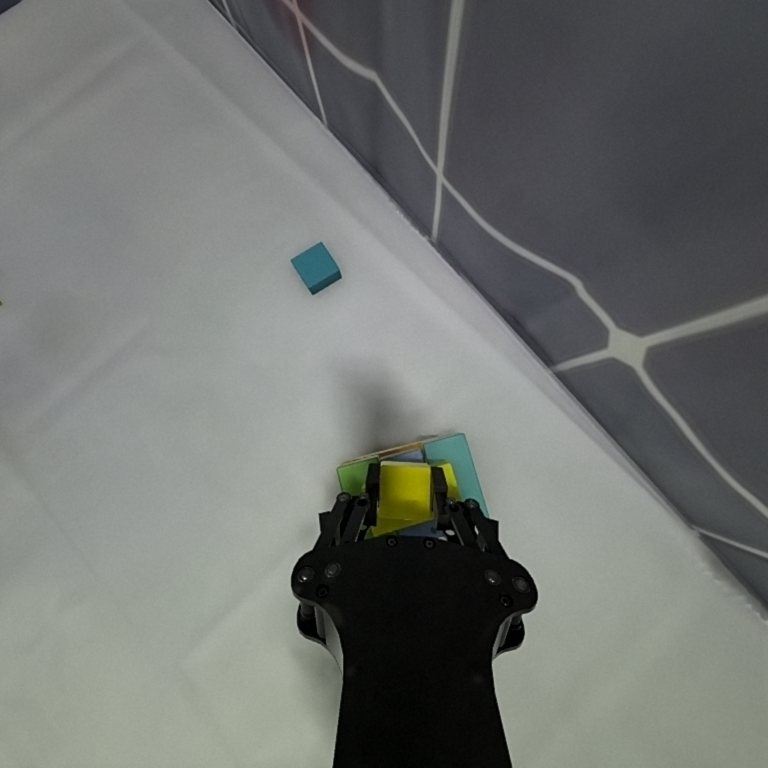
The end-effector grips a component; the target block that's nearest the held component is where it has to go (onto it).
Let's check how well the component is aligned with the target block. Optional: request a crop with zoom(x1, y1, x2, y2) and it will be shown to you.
zoom(280, 360, 480, 560)
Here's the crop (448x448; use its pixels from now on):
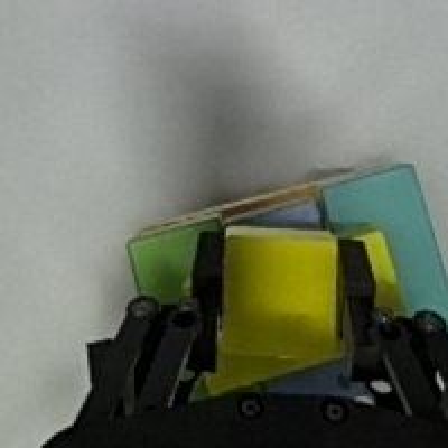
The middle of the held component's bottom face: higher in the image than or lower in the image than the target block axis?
higher
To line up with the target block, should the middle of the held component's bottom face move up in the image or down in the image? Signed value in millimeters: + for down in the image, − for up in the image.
8.4
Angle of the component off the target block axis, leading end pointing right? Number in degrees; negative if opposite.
0
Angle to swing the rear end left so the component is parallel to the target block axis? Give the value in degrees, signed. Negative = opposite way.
0
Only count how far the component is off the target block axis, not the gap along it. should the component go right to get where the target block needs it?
yes
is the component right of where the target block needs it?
no
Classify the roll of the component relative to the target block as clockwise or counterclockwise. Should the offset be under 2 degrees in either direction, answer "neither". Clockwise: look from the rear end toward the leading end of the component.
clockwise
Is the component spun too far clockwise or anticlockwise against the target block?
clockwise
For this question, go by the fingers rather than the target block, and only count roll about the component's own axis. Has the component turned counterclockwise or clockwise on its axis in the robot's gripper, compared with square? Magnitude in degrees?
1 degree clockwise
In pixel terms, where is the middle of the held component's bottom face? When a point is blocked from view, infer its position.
[277, 283]
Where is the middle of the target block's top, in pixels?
[296, 311]
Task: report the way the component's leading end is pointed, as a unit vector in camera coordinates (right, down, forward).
[0.02, 0.09, 1.00]
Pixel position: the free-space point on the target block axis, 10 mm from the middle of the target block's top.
[299, 321]
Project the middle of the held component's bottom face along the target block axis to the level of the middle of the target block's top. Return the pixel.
[276, 281]
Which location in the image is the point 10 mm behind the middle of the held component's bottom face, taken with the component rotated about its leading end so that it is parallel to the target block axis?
[278, 291]
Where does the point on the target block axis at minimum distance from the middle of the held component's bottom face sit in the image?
[297, 314]
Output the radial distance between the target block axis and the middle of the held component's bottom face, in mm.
10.1
